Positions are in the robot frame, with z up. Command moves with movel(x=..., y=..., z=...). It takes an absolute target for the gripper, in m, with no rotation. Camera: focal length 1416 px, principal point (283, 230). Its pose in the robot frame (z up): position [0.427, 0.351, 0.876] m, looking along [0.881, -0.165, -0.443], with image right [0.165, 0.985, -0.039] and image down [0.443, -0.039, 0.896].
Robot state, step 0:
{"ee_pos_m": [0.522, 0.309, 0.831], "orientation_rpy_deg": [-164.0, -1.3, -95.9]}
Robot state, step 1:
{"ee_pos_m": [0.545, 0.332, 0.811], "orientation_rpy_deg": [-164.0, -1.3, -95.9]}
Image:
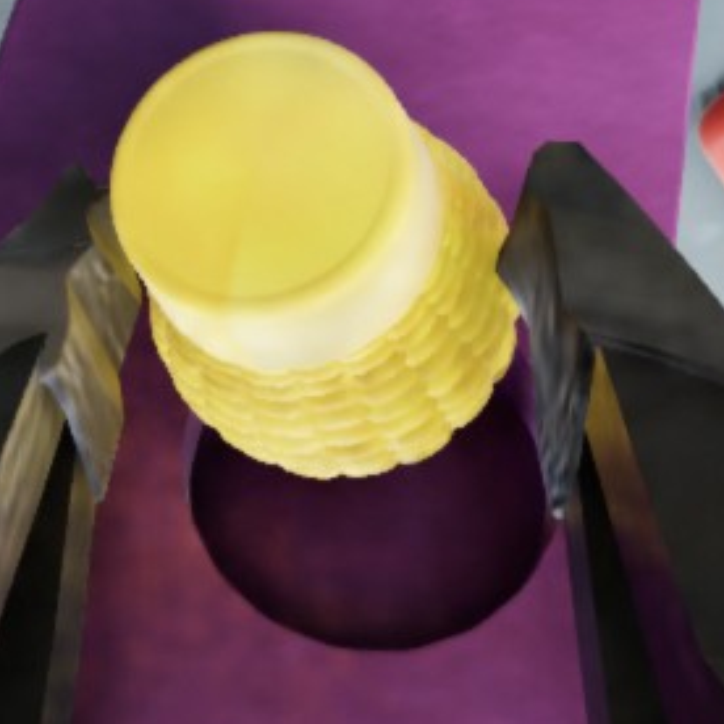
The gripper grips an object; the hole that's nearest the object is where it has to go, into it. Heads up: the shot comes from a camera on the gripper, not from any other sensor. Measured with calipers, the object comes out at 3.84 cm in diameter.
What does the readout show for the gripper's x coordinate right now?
0.545 m
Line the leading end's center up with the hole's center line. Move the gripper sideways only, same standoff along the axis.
movel(x=0.546, y=0.336, z=0.826)
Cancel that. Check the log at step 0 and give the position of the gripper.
[0.522, 0.309, 0.831]
